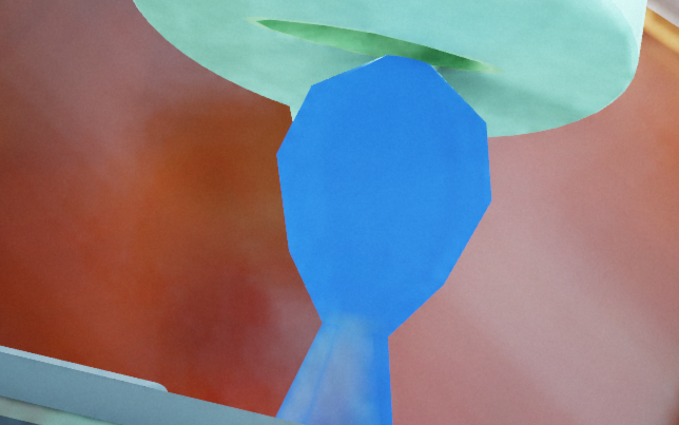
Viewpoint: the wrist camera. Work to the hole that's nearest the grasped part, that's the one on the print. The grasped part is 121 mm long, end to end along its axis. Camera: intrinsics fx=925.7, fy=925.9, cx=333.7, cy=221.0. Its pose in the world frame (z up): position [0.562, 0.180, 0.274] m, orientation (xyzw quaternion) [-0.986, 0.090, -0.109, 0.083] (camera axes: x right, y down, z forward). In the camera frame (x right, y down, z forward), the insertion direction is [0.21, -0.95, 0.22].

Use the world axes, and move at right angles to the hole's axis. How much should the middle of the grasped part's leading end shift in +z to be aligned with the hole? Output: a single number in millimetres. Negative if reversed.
-1
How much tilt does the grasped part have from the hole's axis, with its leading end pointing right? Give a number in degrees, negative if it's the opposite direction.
0
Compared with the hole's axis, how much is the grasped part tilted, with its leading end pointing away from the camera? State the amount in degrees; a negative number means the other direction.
-2
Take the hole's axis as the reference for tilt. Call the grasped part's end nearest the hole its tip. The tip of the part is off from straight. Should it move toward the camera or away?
away
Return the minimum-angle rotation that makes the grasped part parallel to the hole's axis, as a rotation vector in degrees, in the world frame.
[-2, 1, 0]
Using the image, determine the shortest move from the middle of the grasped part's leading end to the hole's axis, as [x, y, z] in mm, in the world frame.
[-5.4, 2.3, -1.2]
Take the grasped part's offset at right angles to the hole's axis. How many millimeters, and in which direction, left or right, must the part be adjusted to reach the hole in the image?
6 mm, left
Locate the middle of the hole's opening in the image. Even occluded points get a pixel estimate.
(373, 44)
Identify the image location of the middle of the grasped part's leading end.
(408, 61)
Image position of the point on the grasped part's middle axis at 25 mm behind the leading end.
(375, 213)
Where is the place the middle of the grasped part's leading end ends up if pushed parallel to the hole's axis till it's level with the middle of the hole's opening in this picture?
(410, 51)
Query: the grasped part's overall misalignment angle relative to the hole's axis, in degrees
2
